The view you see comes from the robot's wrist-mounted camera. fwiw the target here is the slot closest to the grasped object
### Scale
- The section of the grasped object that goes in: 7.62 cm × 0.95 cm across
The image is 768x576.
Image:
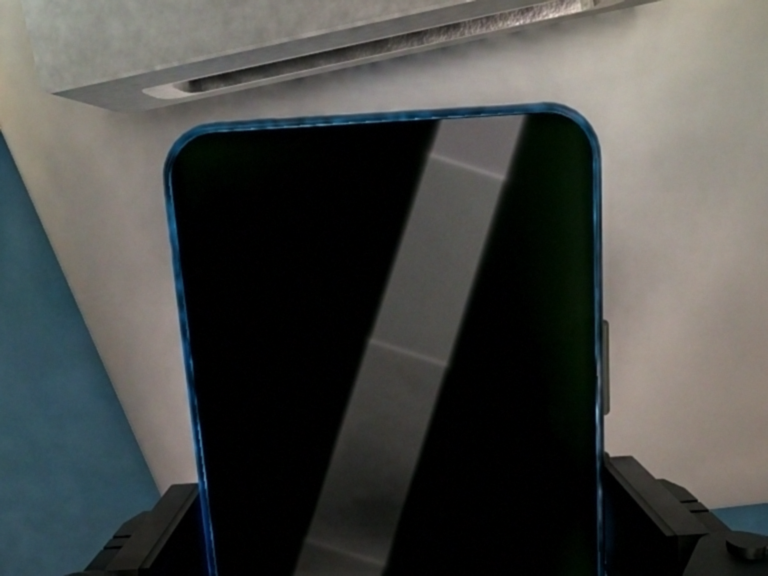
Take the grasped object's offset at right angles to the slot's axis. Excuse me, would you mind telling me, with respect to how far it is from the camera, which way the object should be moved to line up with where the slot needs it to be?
Farther from the camera
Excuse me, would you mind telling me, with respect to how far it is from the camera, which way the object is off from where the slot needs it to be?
Too near the camera
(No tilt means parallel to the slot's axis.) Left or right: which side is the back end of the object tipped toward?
Left
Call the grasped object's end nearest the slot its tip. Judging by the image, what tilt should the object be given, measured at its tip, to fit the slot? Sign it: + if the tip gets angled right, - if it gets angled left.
-7°
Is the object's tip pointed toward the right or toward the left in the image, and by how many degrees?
Toward the right, 7°
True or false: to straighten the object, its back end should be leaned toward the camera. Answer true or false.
true
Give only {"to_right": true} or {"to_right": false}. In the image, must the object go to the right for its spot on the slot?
{"to_right": true}
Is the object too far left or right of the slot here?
left
